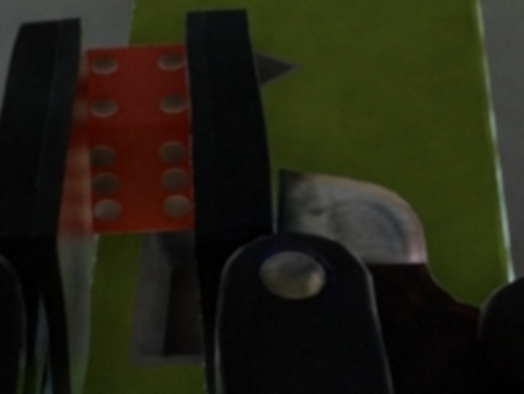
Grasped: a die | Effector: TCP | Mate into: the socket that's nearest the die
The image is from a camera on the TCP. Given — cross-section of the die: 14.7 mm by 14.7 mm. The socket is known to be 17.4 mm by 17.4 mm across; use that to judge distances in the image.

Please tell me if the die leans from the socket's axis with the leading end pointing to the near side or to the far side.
near side

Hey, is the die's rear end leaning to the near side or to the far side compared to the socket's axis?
far side

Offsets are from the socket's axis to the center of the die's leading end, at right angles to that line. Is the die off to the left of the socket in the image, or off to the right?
It's off to the left.

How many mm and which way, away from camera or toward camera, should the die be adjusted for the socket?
5.2 mm toward the camera.

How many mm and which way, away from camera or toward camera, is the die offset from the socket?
5.2 mm away from the camera.

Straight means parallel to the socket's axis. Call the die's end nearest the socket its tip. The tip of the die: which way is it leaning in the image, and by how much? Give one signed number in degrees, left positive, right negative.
15°

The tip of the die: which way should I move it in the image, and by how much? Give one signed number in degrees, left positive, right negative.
-15°

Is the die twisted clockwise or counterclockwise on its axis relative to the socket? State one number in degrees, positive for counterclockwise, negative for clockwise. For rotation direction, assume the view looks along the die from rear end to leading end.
+9

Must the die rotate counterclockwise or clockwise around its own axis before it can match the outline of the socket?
clockwise

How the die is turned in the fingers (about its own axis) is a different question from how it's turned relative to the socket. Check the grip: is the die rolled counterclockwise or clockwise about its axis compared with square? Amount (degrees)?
counterclockwise, 1 deg

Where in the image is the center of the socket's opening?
[216, 285]

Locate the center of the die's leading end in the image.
[143, 187]

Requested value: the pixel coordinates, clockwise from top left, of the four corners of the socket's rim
[152, 226], [291, 216], [288, 351], [137, 357]

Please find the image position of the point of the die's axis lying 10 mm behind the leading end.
[137, 117]

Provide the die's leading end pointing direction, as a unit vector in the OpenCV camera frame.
[0.07, 0.86, 0.50]

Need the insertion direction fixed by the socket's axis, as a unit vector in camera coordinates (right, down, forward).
[0.29, 0.72, 0.63]

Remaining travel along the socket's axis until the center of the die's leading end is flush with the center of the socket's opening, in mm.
15.2 mm

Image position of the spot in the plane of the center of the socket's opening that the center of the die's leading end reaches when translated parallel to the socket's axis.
[178, 262]

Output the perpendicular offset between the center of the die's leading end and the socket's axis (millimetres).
5.9 mm
